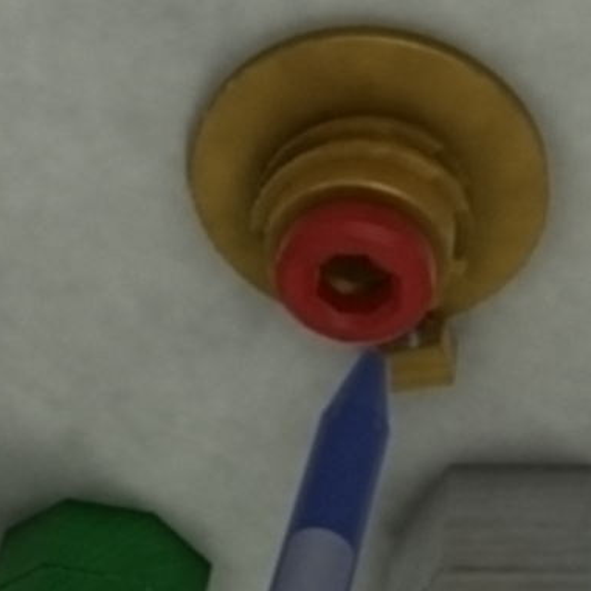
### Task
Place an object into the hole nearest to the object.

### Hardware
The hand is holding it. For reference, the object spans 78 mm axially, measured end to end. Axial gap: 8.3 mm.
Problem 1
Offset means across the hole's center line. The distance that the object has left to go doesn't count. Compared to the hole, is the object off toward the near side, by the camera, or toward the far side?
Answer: Toward the far side, 2.3 mm.

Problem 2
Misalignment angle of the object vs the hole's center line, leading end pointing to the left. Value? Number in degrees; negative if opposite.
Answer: -5

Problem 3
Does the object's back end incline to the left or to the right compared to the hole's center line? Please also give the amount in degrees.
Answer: left, 5°

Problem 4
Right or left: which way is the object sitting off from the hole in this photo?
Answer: right

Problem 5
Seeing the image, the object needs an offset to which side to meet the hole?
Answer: The left

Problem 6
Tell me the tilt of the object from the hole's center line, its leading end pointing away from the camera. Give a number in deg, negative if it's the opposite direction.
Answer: -1

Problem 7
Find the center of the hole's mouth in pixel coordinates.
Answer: (352, 290)

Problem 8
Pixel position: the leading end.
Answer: (373, 359)

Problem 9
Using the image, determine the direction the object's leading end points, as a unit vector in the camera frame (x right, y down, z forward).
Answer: [0.22, -0.60, 0.77]

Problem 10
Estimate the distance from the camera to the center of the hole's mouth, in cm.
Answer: 19.0 cm
